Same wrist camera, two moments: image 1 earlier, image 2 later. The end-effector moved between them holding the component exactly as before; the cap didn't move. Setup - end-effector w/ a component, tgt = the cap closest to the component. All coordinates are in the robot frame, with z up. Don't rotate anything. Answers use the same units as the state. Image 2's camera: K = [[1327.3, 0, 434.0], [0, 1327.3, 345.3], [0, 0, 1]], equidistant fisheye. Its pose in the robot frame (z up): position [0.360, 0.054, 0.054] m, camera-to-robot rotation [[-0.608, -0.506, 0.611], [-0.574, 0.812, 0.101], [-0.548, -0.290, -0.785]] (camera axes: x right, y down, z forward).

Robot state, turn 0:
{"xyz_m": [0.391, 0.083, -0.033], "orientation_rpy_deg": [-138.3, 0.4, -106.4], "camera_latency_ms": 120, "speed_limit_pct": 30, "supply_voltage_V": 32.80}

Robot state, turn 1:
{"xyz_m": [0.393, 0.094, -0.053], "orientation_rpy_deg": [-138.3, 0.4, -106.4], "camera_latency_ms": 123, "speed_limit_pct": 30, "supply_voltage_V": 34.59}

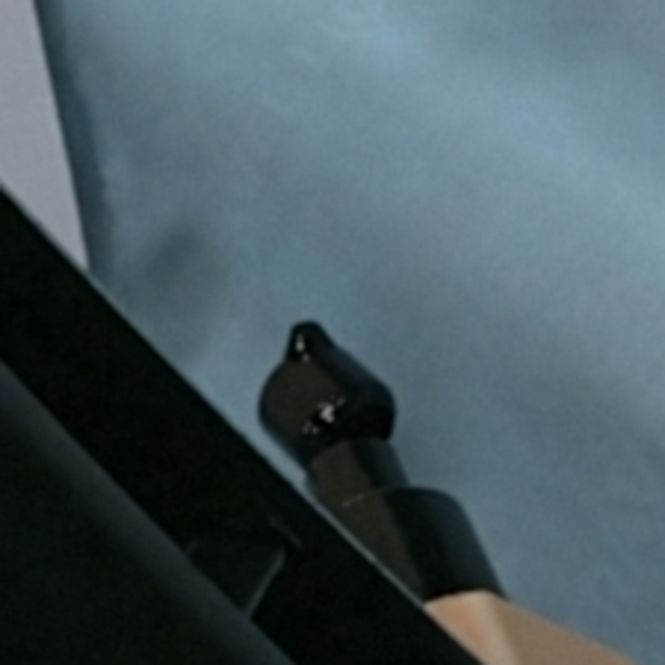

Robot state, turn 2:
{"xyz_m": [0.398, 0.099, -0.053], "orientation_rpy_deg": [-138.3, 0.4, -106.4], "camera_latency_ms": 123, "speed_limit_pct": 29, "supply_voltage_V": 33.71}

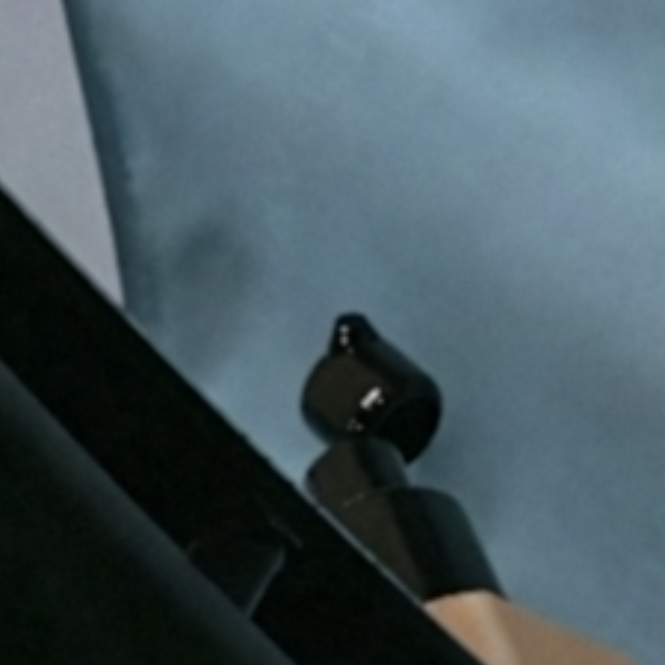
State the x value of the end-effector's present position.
0.398

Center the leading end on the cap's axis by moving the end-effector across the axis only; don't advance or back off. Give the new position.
[0.399, 0.094, -0.064]
